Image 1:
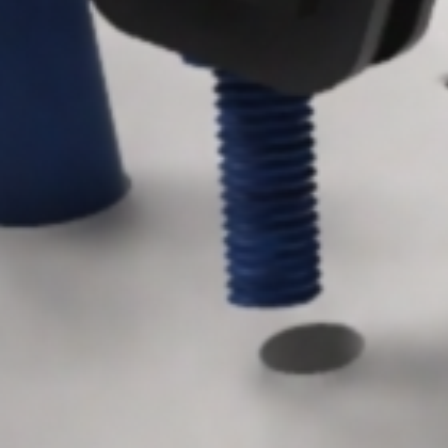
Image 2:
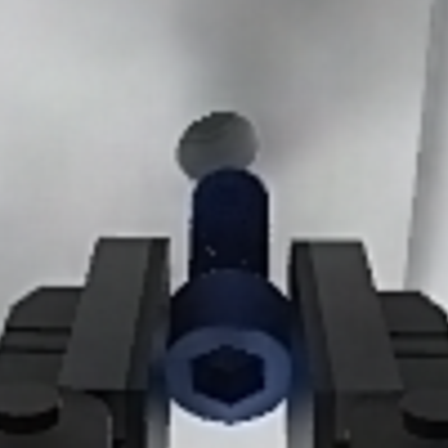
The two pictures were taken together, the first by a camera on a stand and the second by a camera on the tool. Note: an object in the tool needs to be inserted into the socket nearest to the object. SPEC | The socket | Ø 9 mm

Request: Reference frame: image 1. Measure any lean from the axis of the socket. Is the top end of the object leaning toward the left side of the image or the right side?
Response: Right side
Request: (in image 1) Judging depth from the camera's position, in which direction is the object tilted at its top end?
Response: Away from the camera's position
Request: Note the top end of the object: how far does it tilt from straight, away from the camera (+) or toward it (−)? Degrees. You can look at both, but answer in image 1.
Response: 12°
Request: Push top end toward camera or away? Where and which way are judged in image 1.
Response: toward
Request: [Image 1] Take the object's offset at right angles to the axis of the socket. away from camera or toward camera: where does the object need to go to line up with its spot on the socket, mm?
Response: toward camera, 0.7 mm
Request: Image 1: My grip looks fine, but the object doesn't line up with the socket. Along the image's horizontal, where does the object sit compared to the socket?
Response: To the left of it.
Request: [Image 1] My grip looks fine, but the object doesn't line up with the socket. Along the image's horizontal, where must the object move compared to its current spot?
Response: To the right of it.
